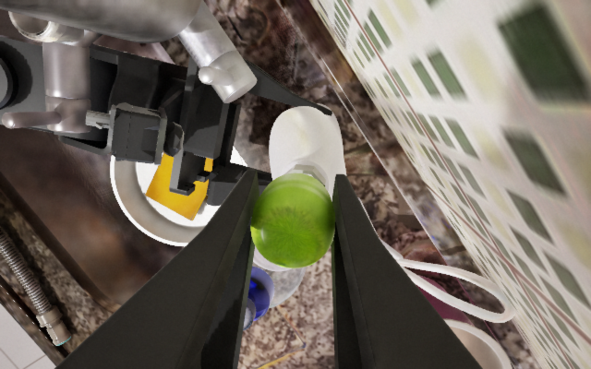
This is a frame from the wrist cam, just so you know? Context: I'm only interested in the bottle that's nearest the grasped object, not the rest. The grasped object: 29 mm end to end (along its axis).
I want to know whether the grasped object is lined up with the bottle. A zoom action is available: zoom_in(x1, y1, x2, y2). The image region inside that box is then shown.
zoom_in(220, 130, 350, 260)
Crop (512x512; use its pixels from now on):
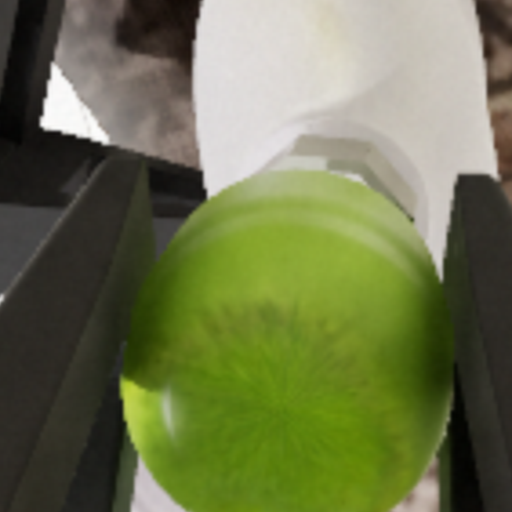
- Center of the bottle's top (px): (319, 248)
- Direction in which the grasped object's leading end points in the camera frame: [0.04, -0.18, 0.98]
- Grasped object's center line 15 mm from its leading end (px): (291, 356)
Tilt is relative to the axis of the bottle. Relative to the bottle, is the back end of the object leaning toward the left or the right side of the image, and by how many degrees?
Toward the right side, 3 degrees
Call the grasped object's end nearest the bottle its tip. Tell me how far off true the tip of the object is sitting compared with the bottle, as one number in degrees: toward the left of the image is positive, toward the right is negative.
3°
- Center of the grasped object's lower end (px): (298, 310)
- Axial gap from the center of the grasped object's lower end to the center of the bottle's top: 23.2 mm
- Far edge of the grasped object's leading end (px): (250, 440)
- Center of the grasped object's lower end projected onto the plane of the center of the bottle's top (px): (322, 245)
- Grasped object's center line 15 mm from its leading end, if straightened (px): (277, 366)
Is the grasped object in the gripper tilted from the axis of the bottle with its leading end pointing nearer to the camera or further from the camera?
Further
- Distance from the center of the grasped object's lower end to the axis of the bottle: 0.5 mm
